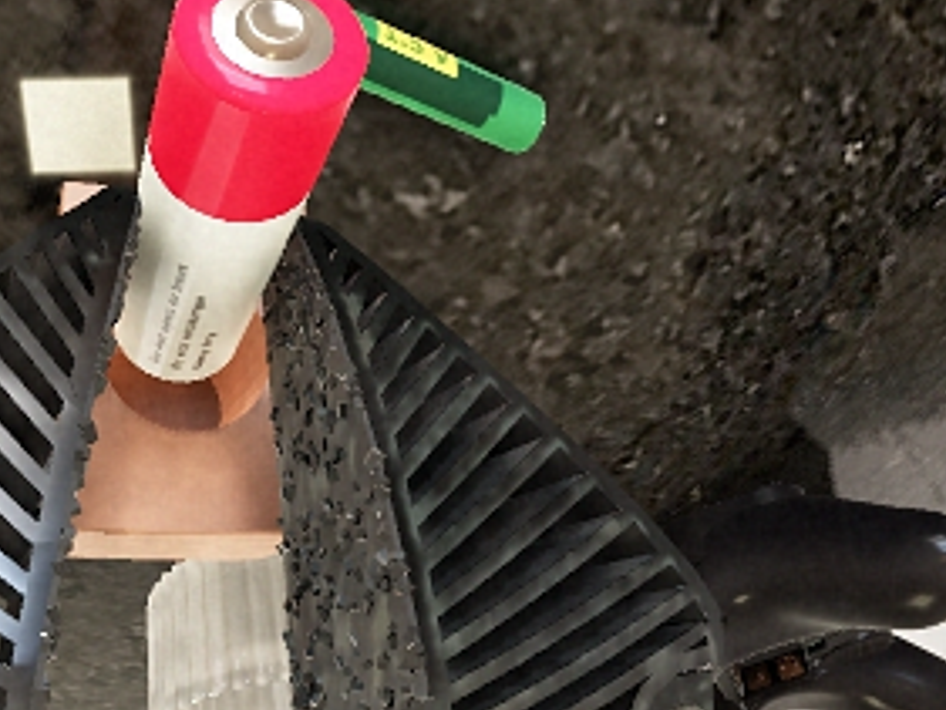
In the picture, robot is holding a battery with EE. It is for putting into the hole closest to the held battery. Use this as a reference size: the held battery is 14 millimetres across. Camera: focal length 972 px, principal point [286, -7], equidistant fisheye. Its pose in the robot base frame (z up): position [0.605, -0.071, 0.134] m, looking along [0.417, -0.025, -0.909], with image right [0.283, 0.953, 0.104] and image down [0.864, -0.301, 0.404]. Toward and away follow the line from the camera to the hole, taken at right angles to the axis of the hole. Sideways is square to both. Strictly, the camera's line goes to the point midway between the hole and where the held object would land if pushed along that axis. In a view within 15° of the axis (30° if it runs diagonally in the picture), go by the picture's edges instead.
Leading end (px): [177, 324]
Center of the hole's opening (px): [187, 349]
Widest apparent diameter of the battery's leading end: 128 px
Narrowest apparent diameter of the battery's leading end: 113 px
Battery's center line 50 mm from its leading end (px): [276, 21]
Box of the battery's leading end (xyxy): [113, 268, 240, 382]
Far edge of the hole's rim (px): [223, 280]
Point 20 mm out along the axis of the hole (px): [221, 289]
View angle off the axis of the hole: 19.5°
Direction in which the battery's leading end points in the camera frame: [-0.22, 0.69, 0.69]
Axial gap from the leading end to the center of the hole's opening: 4.3 mm
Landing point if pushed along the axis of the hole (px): [171, 335]

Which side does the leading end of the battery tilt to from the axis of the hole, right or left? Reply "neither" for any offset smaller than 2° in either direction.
Right

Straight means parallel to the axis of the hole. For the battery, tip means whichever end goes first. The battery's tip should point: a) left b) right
a

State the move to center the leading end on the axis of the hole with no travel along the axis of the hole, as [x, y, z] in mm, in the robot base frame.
[1.5, 1.3, 1.2]

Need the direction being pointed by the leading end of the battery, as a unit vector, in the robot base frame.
[0.82, -0.44, -0.37]

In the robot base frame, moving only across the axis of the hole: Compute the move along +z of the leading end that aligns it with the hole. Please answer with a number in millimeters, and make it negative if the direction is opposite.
1.2

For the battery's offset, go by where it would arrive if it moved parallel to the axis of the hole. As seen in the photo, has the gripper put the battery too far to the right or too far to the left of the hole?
It has put it too far to the left.

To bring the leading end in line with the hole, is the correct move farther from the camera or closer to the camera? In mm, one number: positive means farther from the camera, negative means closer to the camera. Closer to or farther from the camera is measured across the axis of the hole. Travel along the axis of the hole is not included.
-0.6

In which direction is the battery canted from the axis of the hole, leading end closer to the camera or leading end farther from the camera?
Closer

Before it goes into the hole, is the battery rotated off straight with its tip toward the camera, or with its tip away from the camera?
It's rotated with its tip toward the camera.
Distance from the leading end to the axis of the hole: 2.4 mm
